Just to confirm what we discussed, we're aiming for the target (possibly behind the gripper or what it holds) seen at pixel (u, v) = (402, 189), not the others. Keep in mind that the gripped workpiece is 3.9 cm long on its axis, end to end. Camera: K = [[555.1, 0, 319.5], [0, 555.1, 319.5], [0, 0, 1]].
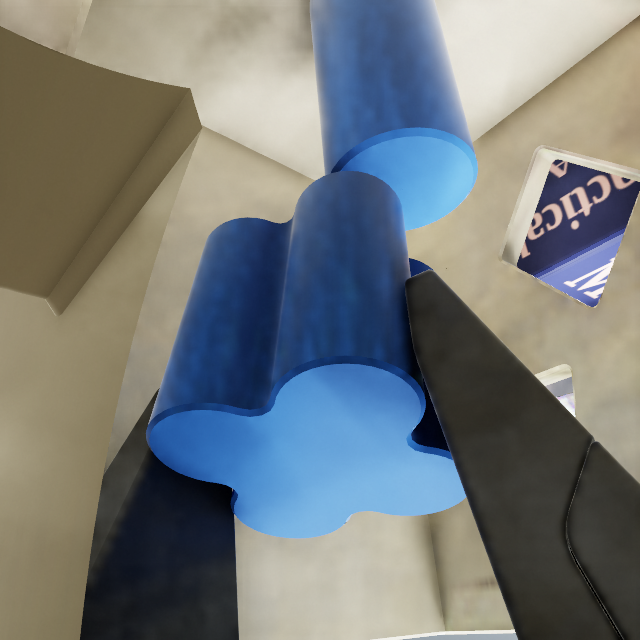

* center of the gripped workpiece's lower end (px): (325, 276)
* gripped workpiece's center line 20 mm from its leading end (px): (321, 358)
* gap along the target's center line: 16.7 mm
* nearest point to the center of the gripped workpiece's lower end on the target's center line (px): (415, 262)
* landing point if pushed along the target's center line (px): (319, 203)

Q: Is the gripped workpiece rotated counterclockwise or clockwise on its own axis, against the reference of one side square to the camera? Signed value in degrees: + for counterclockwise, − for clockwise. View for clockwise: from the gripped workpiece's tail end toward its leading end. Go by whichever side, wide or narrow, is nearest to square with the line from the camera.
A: 30.5

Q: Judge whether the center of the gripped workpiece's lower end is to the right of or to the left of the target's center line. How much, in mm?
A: 16.2 mm left

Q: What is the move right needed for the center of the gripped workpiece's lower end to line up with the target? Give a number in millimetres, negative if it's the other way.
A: 16.2

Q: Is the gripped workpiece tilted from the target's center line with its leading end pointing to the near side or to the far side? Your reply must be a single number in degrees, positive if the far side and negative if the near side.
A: 18.8

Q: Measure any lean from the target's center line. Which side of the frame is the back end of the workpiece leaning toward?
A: Left

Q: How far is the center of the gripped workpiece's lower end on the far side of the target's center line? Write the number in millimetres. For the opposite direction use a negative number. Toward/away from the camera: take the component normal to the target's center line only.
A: 0.4

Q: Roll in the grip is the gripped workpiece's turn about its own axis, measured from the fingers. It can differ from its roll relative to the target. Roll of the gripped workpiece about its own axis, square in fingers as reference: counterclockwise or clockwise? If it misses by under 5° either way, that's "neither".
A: neither
